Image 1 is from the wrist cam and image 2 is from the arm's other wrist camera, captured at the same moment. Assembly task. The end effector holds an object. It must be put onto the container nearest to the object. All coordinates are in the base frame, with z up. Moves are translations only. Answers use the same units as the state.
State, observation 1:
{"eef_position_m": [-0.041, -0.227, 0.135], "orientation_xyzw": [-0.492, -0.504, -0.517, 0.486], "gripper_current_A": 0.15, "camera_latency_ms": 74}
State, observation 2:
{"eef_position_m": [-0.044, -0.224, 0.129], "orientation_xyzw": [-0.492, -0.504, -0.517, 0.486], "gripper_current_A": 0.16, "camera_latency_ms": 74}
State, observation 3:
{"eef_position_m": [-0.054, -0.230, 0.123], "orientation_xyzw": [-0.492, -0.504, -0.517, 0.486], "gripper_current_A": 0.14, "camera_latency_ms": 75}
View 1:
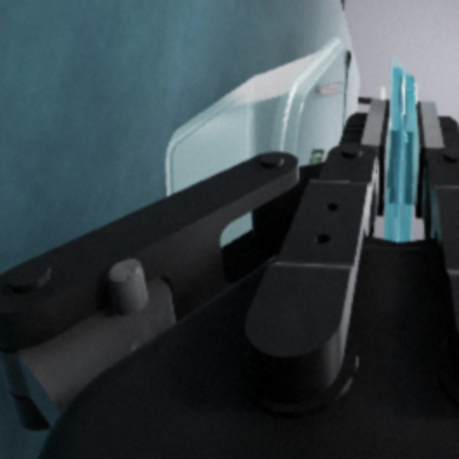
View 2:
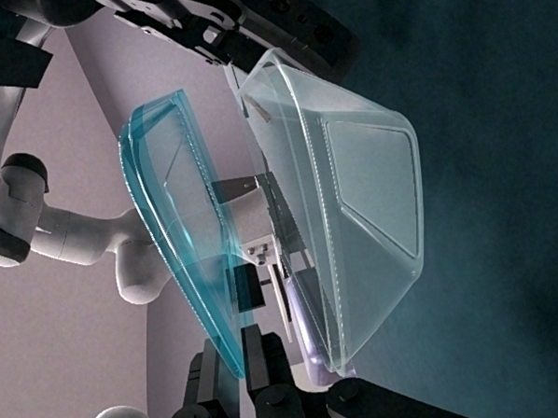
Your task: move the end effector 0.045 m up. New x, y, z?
[-0.054, -0.230, 0.168]

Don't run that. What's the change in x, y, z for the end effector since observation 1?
[-0.013, -0.003, -0.012]

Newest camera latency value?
75 ms
